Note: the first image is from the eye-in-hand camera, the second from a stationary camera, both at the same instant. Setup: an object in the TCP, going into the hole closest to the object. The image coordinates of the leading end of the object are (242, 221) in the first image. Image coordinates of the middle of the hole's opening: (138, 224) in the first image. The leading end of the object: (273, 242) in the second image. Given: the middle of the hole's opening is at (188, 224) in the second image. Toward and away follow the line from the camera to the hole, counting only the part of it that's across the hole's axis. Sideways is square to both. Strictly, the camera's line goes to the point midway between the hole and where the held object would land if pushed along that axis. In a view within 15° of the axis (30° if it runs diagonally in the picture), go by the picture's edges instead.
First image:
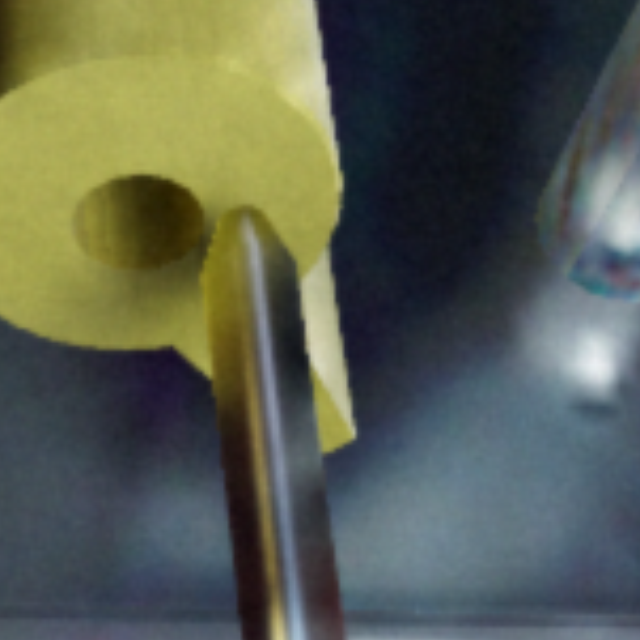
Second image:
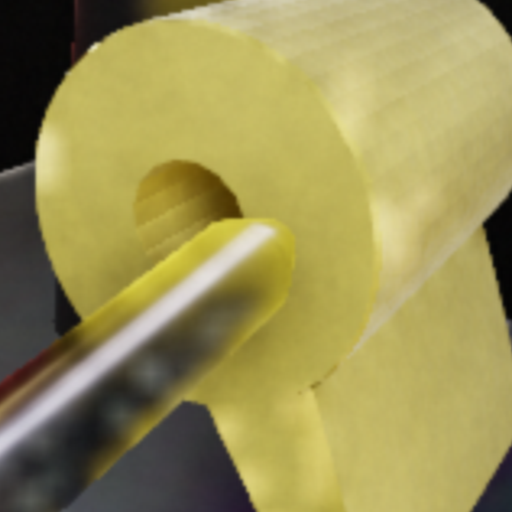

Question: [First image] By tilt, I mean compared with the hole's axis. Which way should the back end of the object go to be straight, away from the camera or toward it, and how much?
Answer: Toward the camera, 5 degrees.

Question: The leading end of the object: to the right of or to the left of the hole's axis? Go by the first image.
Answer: Right

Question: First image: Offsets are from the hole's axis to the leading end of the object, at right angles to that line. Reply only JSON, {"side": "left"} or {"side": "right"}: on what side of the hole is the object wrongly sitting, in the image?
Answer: {"side": "right"}

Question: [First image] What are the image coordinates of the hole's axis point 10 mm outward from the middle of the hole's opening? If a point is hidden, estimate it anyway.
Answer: (147, 327)

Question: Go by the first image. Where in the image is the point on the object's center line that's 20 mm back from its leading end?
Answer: (269, 445)

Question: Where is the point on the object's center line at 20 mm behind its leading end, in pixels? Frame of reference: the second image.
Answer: (126, 367)

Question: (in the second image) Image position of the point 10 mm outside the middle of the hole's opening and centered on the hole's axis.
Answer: (117, 264)

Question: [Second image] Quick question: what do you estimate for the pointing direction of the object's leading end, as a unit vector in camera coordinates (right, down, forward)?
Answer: [0.62, -0.42, 0.66]

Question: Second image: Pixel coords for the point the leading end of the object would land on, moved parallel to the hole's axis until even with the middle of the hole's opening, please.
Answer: (280, 238)

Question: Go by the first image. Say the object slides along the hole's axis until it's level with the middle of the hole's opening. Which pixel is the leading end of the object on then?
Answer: (241, 209)

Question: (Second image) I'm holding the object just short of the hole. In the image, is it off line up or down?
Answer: down

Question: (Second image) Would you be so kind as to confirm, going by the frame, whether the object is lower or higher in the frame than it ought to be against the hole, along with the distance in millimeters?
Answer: Lower, 5 mm

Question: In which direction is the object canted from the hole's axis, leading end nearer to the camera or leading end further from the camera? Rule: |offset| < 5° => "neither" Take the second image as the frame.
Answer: neither

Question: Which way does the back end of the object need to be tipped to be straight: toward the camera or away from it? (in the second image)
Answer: The back end needs to be tipped toward the camera.

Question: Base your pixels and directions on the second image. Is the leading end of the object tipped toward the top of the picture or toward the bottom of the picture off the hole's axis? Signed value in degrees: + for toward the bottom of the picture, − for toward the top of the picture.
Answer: -4

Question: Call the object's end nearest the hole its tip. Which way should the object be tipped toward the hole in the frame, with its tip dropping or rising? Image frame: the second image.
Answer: dropping
